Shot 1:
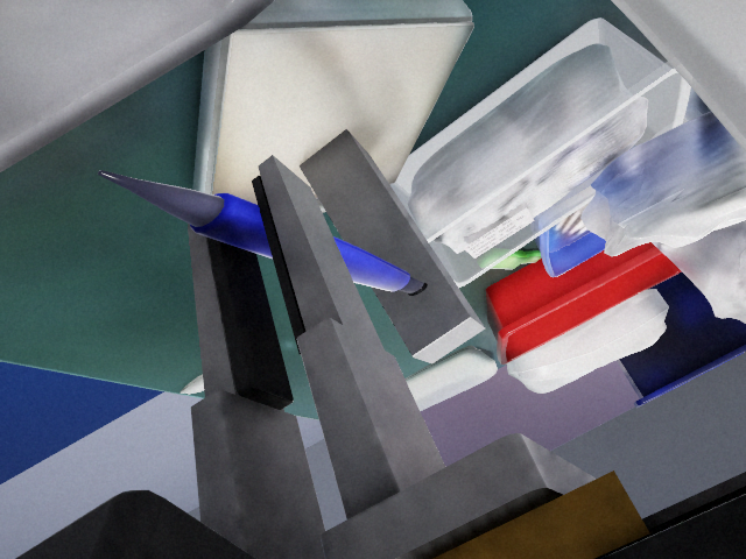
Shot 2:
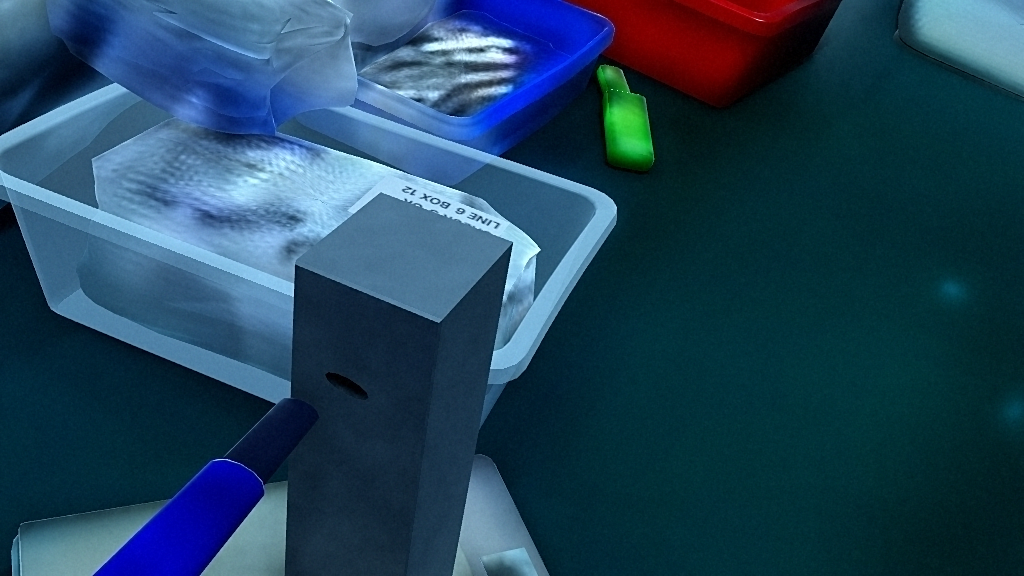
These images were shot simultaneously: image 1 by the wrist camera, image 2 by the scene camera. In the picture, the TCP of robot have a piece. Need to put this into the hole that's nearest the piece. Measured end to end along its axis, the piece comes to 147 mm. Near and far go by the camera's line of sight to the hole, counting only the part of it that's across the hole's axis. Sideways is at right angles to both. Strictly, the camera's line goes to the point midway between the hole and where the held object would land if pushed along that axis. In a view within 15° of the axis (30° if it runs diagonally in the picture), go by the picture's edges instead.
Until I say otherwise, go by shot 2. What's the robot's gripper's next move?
Swing the piece's tail end 5° away from the camera, pivoting on its leading end. Shift the piece 3.0 mm right and 2.1 mm away from the camera. Then push it straight in.
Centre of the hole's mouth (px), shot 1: (417, 289)
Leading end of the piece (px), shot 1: (417, 288)
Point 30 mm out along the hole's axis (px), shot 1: (392, 271)
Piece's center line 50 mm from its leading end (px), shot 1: (363, 268)
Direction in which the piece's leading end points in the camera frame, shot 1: [0.39, 0.13, 0.91]
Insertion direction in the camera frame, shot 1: [0.36, 0.22, 0.91]
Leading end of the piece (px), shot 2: (306, 401)
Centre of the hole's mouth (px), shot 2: (346, 386)
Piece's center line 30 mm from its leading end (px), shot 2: (198, 520)
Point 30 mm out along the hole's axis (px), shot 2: (240, 497)
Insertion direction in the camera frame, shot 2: [0.41, -0.48, 0.78]
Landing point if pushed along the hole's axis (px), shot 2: (340, 368)
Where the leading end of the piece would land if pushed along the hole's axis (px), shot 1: (425, 293)

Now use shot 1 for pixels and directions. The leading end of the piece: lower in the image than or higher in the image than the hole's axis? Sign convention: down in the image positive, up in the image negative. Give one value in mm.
2.1

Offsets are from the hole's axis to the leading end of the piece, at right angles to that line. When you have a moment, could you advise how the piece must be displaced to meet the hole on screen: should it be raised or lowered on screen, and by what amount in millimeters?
Raised, 2.1 mm

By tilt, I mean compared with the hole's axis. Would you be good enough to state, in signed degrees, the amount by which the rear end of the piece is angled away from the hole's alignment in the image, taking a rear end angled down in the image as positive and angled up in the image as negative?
+5°
